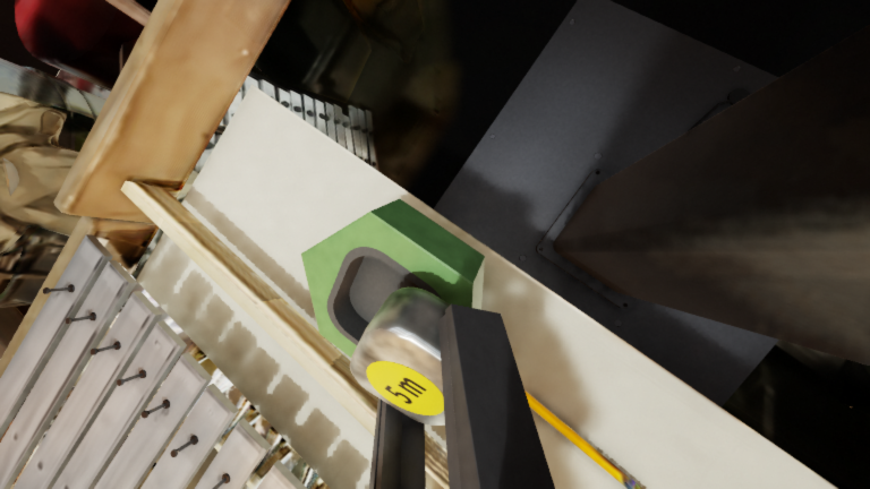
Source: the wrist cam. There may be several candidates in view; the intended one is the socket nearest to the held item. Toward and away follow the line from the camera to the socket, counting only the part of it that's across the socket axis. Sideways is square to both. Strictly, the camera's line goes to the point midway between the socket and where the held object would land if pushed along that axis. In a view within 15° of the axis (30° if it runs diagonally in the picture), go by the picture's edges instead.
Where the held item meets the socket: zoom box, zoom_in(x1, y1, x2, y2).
zoom_in(200, 19, 670, 489)
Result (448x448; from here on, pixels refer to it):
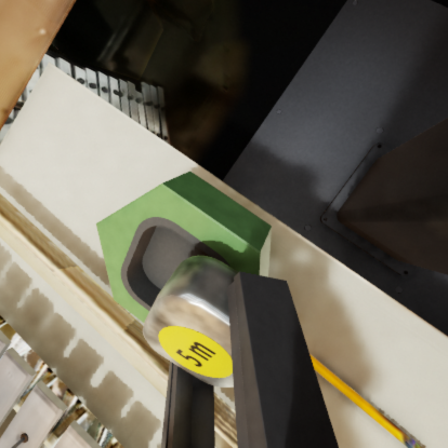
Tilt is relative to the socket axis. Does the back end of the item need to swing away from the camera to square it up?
No
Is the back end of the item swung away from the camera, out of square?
Yes
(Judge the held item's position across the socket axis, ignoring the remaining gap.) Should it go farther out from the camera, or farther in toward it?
Farther out from the camera, 18.9 mm.
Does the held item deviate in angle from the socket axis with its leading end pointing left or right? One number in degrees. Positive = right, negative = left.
-5.5
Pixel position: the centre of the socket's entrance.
[172, 280]
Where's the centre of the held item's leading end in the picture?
[218, 302]
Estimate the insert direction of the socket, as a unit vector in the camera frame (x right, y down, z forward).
[0.35, -0.36, 0.87]
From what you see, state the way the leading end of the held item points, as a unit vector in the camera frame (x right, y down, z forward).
[0.33, -0.52, 0.79]
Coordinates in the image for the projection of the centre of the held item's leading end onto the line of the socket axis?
[164, 290]
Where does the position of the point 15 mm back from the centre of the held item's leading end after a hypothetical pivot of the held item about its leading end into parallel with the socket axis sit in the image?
[207, 322]
